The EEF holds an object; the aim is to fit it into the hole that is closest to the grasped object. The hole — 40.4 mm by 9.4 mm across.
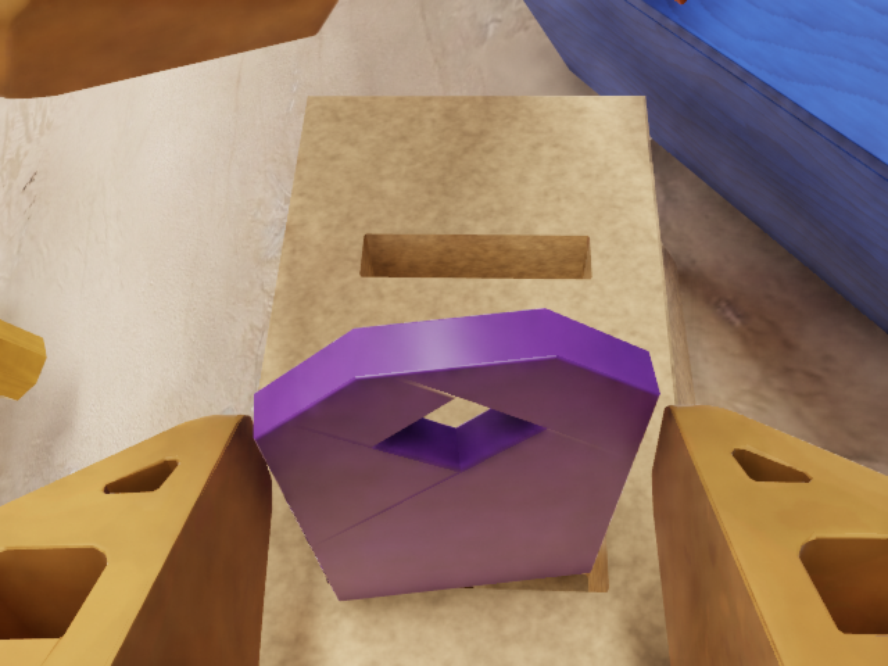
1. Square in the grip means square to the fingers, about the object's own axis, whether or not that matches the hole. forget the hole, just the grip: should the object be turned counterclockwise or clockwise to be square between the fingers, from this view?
clockwise
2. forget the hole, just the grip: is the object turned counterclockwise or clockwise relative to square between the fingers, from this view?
counterclockwise
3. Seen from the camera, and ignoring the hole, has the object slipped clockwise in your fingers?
No
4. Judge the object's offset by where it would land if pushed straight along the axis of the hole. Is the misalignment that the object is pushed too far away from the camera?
No
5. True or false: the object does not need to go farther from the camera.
False
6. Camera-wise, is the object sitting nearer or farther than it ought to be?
nearer
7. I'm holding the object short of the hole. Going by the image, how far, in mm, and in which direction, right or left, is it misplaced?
0.7 mm, left
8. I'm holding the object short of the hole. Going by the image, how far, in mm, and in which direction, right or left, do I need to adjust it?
0.7 mm, right
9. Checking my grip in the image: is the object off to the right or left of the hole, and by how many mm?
Left, 0.7 mm
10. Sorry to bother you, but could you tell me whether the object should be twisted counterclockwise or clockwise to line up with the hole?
Clockwise
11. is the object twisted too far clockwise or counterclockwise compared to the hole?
counterclockwise
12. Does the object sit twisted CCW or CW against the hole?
It sits twisted 8° CCW.
